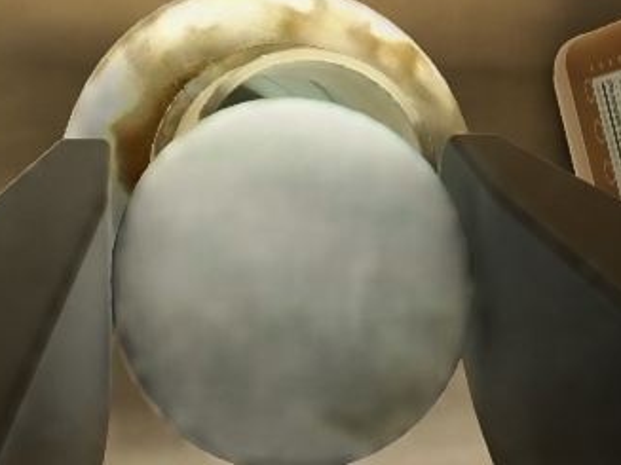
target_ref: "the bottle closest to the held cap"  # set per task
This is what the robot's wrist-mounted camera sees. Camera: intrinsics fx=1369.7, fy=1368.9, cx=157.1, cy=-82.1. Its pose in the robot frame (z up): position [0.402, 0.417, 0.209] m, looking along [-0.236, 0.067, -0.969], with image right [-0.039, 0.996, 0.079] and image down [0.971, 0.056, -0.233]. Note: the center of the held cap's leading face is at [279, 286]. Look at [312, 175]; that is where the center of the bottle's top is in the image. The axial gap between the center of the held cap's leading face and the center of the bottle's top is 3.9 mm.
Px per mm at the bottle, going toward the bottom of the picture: 12.1
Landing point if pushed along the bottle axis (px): [271, 285]
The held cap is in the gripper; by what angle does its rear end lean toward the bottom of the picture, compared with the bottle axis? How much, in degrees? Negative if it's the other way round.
-5
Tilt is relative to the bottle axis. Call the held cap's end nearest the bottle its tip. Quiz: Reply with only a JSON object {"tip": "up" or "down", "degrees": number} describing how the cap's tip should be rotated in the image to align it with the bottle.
{"tip": "up", "degrees": 5}
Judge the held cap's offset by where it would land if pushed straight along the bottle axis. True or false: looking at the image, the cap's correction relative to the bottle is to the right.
True
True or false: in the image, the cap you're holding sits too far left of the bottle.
True
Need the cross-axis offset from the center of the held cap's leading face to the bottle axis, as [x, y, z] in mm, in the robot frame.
[-9.1, 3.2, 0.0]
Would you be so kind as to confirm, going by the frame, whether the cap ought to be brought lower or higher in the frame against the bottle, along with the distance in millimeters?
Higher, 8.9 mm
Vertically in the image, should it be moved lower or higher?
Higher
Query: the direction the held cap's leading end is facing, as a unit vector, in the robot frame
[0.09, 0.08, -0.99]
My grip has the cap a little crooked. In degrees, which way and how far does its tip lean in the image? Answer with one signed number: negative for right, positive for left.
-4°
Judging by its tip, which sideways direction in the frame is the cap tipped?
Right
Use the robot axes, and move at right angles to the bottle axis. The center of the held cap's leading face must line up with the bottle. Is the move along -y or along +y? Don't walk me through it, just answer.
+y
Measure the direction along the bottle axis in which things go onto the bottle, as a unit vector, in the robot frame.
[0.00, 0.00, -1.00]
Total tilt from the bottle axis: 7 deg
